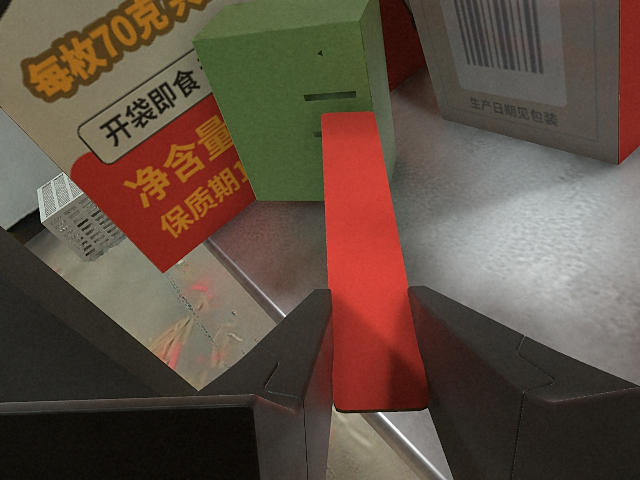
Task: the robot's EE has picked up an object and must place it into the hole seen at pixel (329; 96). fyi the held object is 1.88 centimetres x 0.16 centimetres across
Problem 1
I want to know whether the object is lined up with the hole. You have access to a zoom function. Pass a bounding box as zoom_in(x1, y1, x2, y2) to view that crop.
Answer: zoom_in(220, 60, 460, 300)
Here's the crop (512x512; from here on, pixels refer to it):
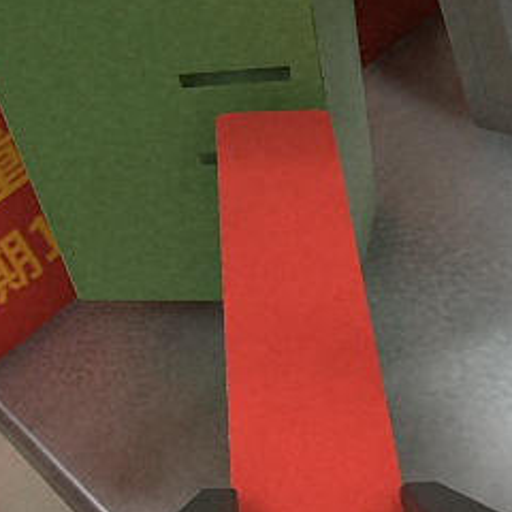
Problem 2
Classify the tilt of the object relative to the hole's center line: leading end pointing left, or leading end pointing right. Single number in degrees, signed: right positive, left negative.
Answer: -14
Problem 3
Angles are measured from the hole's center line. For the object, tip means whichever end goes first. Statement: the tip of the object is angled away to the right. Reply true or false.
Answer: false
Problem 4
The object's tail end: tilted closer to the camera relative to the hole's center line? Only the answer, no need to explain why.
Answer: yes
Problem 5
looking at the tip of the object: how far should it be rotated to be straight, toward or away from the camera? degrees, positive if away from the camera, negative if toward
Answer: -6°
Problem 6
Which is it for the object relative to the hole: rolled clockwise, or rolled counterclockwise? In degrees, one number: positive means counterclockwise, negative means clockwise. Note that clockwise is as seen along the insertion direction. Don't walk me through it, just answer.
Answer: -11
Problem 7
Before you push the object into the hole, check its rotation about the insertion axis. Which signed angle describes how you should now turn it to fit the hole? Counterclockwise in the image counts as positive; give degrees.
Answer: +11°
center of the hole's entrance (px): (234, 77)
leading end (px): (272, 115)
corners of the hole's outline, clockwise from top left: (177, 74), (289, 66), (291, 80), (181, 88)
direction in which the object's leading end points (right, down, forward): [-0.02, -0.73, 0.68]
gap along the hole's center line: 7.7 mm
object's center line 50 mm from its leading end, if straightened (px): (195, 322)
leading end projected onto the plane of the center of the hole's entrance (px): (281, 90)
